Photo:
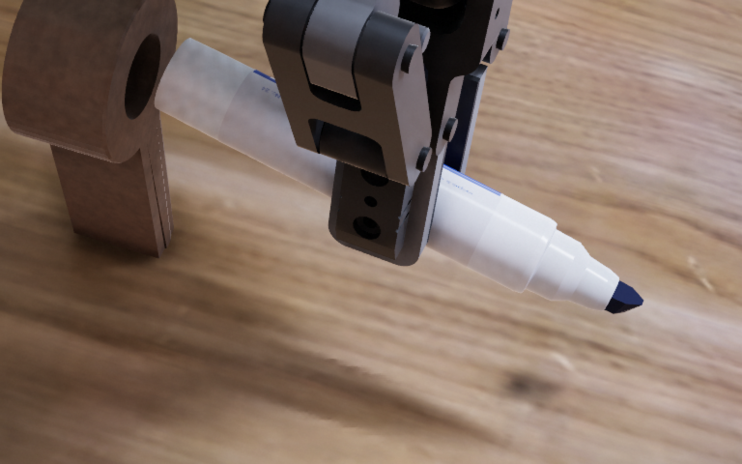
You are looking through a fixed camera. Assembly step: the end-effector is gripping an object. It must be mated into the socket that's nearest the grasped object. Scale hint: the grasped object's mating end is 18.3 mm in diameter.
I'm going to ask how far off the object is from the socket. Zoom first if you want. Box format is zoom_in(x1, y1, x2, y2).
zoom_in(80, 0, 340, 260)
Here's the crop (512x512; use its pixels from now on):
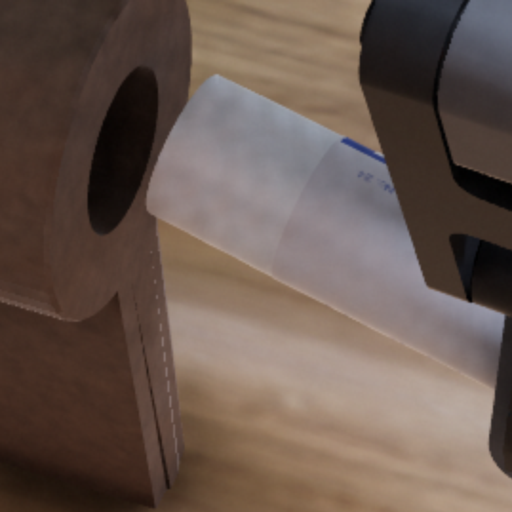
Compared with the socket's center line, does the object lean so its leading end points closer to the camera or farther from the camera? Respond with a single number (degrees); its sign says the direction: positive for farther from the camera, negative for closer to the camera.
-5
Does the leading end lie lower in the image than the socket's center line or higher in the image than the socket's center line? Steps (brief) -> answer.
Leading end at (182, 143), socket at (123, 150)
Gap along the axis ≈ 5.9 mm
Pushed straight in, it lands at (136, 130)
Its miss has a component of 23.2 px up in the image
Scale that way ≈ 8.56 px/mm
Offset = 23.2 / 8.56 = 2.7 mm
=> higher
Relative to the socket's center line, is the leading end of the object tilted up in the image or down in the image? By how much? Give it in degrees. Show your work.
Leading end at (182, 143)
20 mm back along its center line: (333, 219)
If it were straight, that would be at (342, 188)
The difference has a component of 32.2 px down in the image
At about 8.61 px/mm, that's 32.2 / 8.61 = 3.7 mm
Its rear end leans asin(3.7 / 20) = 11° that way, so its leading end points up in the image
=> 11 deg up
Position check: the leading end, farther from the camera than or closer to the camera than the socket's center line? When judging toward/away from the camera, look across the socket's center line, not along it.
farther
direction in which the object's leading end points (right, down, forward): [-0.89, -0.45, 0.07]
